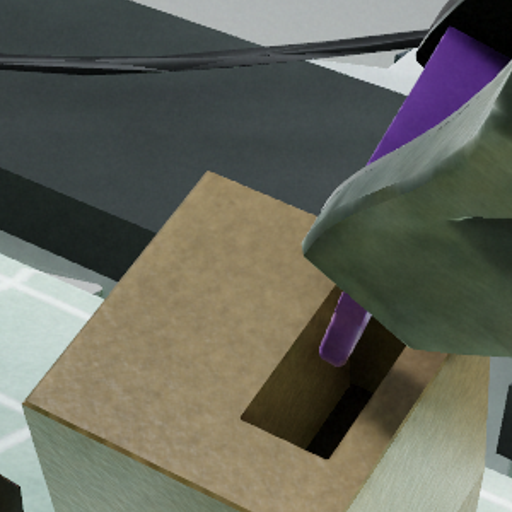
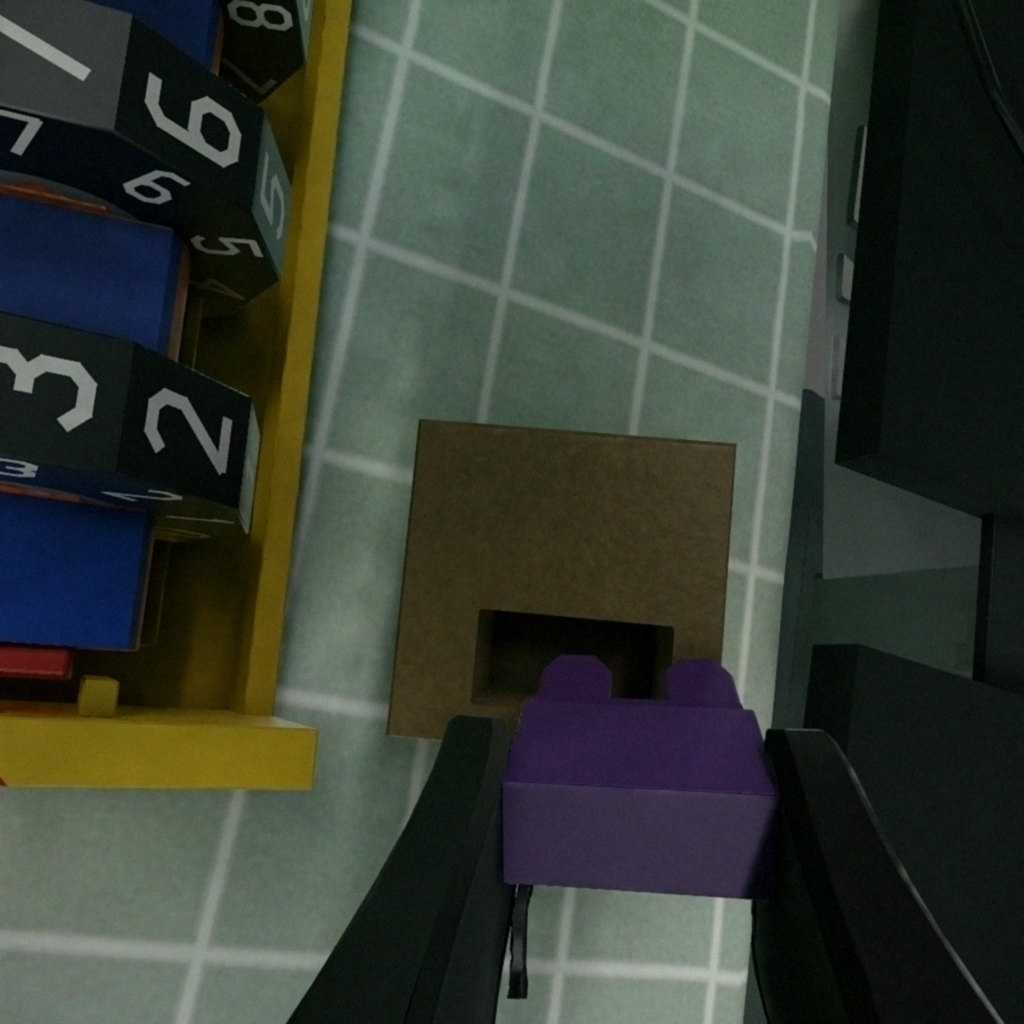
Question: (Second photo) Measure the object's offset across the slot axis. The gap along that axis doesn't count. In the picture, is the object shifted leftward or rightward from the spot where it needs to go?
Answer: It's shifted rightward.
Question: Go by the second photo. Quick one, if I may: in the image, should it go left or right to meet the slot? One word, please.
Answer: left
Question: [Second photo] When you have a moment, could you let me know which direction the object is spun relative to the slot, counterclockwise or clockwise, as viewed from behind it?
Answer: Counterclockwise
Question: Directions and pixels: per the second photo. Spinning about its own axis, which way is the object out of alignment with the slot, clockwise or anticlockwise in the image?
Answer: It's out anticlockwise.
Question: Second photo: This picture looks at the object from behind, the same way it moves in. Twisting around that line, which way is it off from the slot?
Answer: Counterclockwise.
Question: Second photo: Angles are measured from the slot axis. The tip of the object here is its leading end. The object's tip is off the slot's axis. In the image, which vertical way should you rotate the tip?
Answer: Down
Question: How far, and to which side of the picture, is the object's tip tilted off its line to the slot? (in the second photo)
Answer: 4° to the right
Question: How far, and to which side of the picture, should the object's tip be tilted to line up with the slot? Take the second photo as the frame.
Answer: 4° to the left
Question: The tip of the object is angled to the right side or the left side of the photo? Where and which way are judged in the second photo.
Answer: It is angled to the right side.
